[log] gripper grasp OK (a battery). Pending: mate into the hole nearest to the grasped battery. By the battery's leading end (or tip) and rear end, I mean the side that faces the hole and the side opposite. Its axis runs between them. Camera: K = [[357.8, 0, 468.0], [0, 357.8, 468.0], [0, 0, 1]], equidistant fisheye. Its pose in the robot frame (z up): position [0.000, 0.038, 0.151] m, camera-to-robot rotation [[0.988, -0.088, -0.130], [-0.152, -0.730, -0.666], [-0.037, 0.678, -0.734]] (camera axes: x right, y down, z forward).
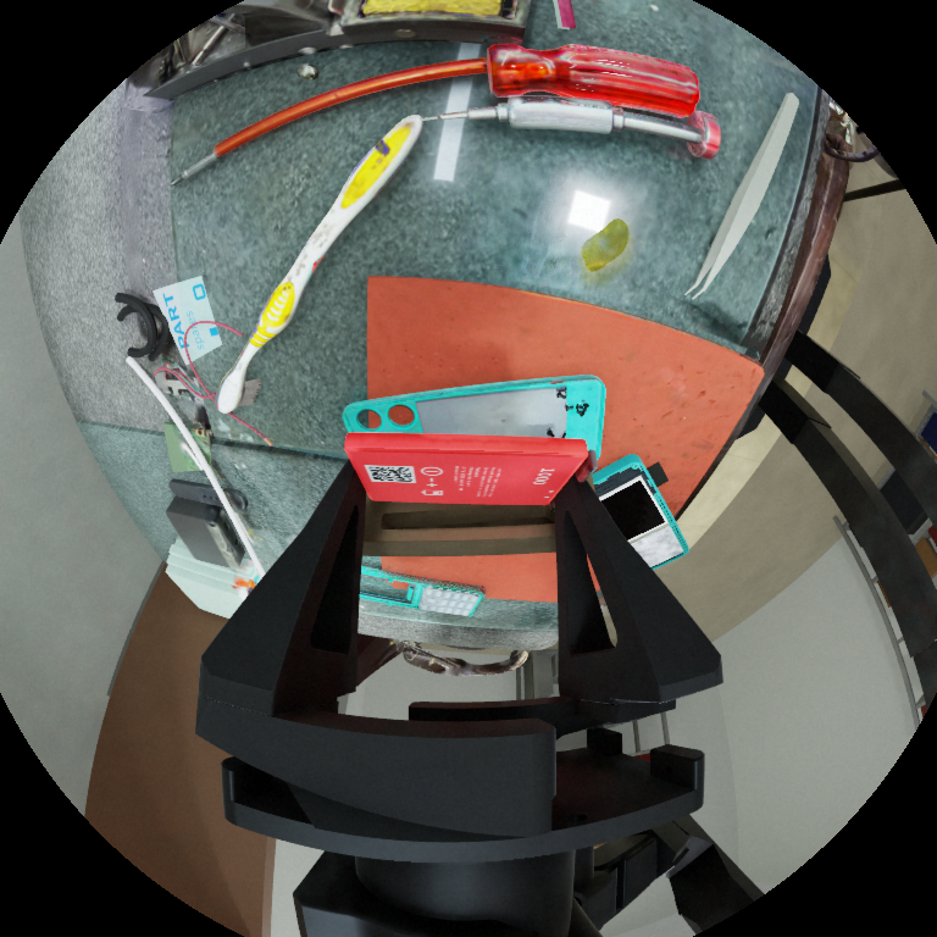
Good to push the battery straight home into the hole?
Not yet. Swing the battery's rear end 9° to the left and 12° further from the camera, pivoting on its leading end. Shift the battery 1.6 mm to the left and 2.5 mm nearer to the camera. Then push it straight in.
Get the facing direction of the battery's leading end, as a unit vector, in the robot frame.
[-0.22, -0.90, -0.38]
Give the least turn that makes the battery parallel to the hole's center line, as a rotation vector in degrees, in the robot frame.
[-8, -3, 12]
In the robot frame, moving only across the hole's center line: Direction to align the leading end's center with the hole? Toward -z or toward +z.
+z
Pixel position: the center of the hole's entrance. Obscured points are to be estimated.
(466, 516)
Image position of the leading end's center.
(464, 498)
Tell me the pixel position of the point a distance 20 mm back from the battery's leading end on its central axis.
(467, 477)
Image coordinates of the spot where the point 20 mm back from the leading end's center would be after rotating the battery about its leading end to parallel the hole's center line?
(453, 469)
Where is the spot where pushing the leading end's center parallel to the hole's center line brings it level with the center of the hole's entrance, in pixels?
(468, 509)
